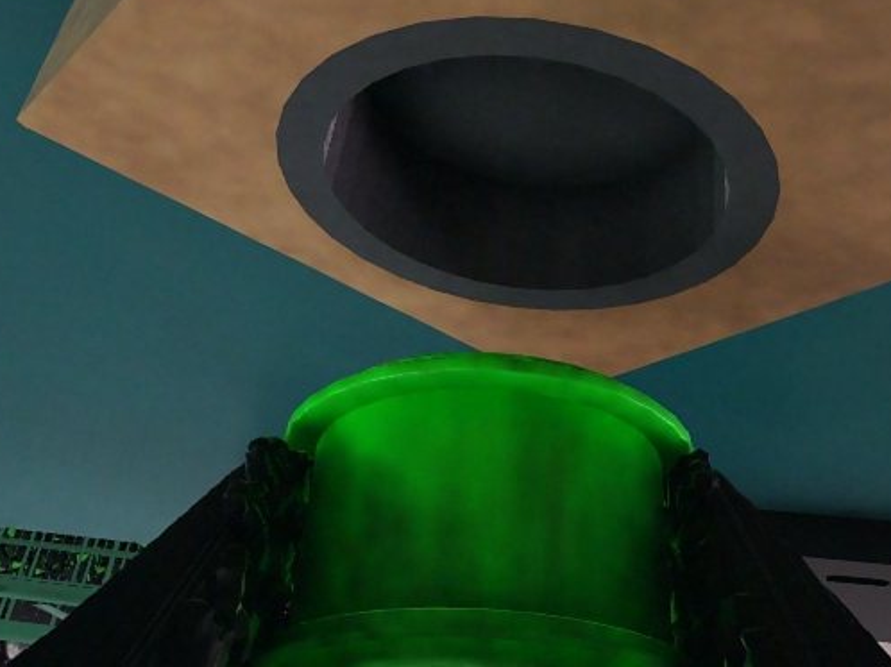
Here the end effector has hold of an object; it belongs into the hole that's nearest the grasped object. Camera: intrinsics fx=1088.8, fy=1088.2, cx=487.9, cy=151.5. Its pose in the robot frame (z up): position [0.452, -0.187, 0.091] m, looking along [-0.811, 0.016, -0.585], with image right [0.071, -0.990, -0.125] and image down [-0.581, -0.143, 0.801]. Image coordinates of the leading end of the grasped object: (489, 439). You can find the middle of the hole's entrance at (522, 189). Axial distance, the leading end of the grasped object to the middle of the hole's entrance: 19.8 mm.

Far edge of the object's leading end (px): (480, 514)
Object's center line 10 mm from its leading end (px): (484, 556)
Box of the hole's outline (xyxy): [323, 56, 727, 290]
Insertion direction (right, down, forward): [0.13, -0.80, 0.59]
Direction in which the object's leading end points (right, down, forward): [0.04, -0.77, 0.64]
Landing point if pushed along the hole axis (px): (514, 243)
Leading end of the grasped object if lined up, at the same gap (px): (495, 395)
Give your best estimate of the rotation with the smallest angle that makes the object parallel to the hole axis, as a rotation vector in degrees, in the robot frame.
[-5, -4, 0]
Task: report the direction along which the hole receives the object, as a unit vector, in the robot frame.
[0.00, 0.00, -1.00]
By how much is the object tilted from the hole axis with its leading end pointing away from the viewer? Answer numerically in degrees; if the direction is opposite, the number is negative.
4
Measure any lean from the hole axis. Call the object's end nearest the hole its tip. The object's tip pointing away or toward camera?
away
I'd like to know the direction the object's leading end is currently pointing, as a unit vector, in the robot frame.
[-0.07, 0.08, -0.99]
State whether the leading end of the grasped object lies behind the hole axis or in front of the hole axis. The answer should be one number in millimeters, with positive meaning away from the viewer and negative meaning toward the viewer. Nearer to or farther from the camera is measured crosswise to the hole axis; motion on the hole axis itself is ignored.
9.4
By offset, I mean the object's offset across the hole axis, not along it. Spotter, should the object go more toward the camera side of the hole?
Yes
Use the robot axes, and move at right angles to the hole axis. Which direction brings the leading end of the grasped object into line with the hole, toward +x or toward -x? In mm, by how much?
9.4 mm +x
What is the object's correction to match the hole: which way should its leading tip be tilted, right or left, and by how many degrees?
Right, 5 degrees
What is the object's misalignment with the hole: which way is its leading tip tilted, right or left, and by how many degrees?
Left, 5 degrees
